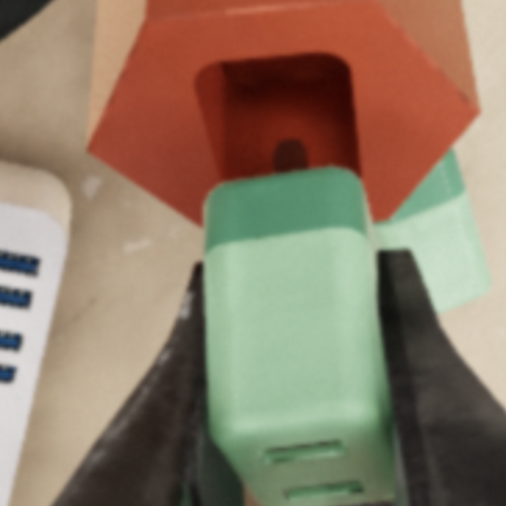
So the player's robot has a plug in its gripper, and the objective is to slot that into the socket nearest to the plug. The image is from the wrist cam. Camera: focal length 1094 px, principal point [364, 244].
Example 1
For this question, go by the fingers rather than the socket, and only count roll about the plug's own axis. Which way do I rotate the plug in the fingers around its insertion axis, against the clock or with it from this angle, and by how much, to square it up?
With the clock, 5.2°

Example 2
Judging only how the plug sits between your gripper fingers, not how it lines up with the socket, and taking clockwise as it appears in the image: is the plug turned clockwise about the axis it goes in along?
No

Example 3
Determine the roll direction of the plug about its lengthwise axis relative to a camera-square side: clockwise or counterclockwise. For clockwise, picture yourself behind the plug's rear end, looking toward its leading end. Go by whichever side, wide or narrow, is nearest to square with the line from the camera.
Counterclockwise

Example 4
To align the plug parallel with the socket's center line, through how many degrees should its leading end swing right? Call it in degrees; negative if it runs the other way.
+0.2

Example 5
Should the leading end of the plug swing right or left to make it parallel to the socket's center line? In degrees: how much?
Right, 0.2°

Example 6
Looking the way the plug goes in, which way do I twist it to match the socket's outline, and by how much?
Clockwise, 4.9°

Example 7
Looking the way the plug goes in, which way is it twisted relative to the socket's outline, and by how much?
Counterclockwise, 4.9°

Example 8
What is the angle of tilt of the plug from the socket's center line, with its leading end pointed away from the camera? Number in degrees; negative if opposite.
-1.3

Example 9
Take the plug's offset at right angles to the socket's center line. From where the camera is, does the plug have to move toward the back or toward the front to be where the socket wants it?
front

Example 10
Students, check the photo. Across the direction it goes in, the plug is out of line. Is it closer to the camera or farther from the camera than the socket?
Farther

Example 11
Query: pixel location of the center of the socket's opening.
[283, 134]

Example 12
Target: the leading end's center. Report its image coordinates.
[296, 161]

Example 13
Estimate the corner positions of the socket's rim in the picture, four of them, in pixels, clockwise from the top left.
[187, 64], [349, 49], [363, 193], [227, 206]

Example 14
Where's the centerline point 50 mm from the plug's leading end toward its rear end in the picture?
[309, 404]

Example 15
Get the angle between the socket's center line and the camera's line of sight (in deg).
50.6°

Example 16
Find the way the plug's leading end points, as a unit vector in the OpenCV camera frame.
[-0.08, -0.84, 0.53]

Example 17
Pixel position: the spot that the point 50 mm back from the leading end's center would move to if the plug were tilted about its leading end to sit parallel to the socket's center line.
[308, 401]

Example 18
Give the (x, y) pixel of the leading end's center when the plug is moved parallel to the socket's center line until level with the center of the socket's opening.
[295, 145]

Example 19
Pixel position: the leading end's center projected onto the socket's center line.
[283, 150]

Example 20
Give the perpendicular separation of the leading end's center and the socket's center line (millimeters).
4.1 mm
